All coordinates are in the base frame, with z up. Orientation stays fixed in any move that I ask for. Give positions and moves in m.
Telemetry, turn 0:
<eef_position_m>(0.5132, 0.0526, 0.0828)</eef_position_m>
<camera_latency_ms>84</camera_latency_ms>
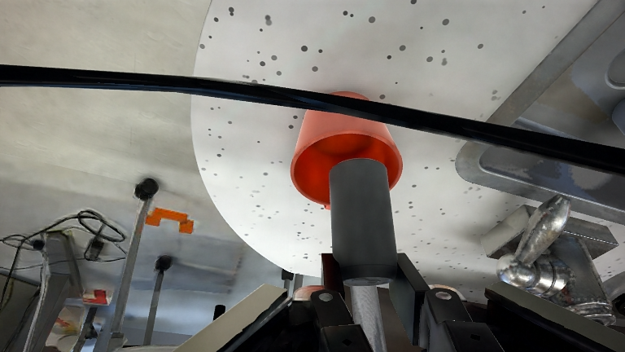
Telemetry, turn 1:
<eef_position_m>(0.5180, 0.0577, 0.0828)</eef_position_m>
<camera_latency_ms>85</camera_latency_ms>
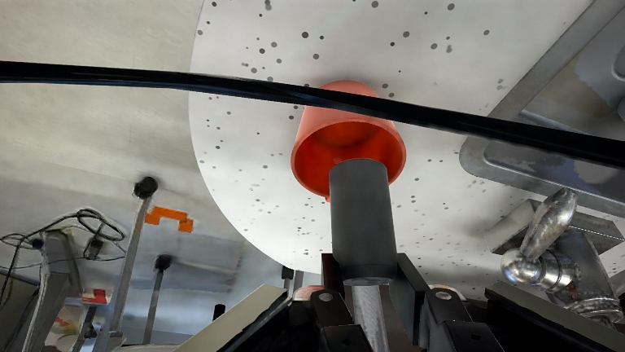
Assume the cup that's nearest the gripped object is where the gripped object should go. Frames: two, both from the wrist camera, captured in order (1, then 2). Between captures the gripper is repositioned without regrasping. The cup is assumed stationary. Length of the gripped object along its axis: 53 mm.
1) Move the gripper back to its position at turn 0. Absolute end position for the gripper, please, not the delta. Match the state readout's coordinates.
(0.5132, 0.0526, 0.0828)
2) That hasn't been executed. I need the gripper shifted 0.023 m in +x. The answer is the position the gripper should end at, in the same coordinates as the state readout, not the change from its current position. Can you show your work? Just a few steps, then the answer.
Now at (0.5180, 0.0577, 0.0828)
Move by (0.0230, 0.0000, 0.0000)
x: 0.5180 + 0.0230 = 0.5410
y: 0.0577 + 0.0000 = 0.0577
z: 0.0828 + 0.0000 = 0.0828
Answer: (0.5410, 0.0577, 0.0828)
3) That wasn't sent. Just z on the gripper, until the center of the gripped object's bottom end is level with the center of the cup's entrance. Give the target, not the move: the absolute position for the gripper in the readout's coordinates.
(0.5180, 0.0577, 0.0779)
